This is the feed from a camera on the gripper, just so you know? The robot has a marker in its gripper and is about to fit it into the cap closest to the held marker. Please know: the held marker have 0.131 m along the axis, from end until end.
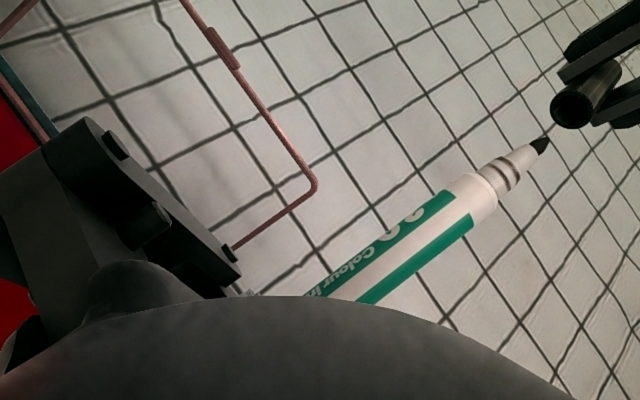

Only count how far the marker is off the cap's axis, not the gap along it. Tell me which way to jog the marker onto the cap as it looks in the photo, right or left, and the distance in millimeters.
Left, 2.3 millimeters
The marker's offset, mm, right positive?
2.3 mm
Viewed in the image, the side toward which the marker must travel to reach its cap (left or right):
Left
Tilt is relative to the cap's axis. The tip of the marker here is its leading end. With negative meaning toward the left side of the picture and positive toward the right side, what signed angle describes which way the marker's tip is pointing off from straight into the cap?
+19°
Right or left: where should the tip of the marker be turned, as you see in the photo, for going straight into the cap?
left
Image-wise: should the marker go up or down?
Down
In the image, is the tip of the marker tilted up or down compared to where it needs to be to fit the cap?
up
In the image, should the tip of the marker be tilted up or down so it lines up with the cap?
down
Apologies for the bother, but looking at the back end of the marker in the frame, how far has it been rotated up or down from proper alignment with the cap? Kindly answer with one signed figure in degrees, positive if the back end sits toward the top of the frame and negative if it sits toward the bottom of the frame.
-23°
